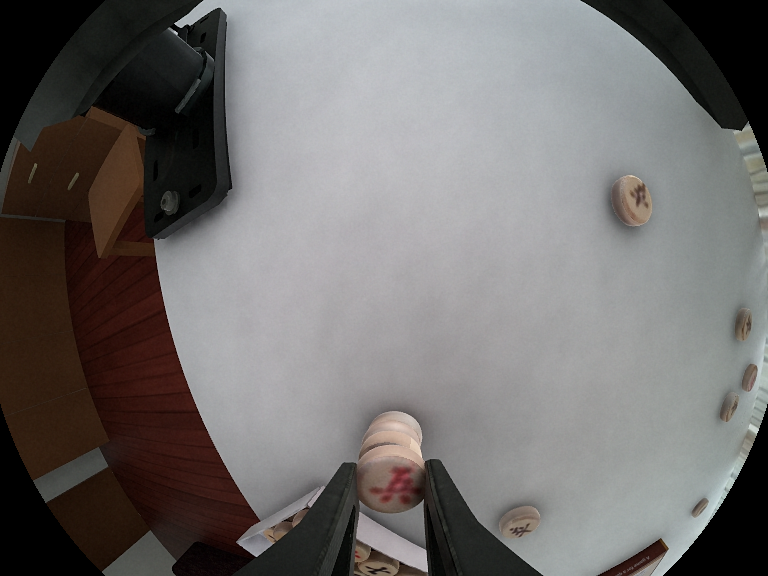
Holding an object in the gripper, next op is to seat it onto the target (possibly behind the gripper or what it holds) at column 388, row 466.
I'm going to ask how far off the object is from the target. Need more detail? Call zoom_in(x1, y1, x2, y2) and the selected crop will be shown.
zoom_in(340, 390, 470, 520)
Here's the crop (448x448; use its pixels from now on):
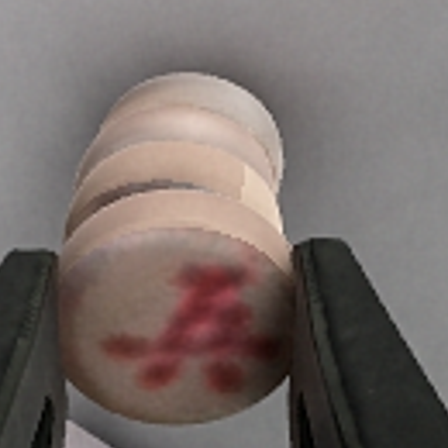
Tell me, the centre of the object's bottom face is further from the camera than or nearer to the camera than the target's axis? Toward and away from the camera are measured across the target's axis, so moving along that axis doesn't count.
Nearer
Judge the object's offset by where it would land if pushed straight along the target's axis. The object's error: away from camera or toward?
Toward the camera.
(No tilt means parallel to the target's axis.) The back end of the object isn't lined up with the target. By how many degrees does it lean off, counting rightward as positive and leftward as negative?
+4°
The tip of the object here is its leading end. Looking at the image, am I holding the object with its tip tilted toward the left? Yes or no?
Yes
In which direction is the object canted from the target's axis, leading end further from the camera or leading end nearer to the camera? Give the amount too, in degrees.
Further, 12 deg
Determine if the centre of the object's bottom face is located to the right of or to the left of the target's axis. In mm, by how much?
Right, 1.5 mm
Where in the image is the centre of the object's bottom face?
x=177, y=288
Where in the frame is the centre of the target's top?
x=168, y=264
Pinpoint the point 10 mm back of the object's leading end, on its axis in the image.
x=176, y=335
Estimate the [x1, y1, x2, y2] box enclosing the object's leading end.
[55, 184, 299, 380]
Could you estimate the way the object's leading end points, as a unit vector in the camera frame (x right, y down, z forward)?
[0.04, 0.14, 0.99]
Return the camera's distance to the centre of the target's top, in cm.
12.1 cm
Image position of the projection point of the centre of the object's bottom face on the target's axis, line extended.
x=155, y=322
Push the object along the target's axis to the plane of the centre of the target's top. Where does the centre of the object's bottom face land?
x=188, y=230
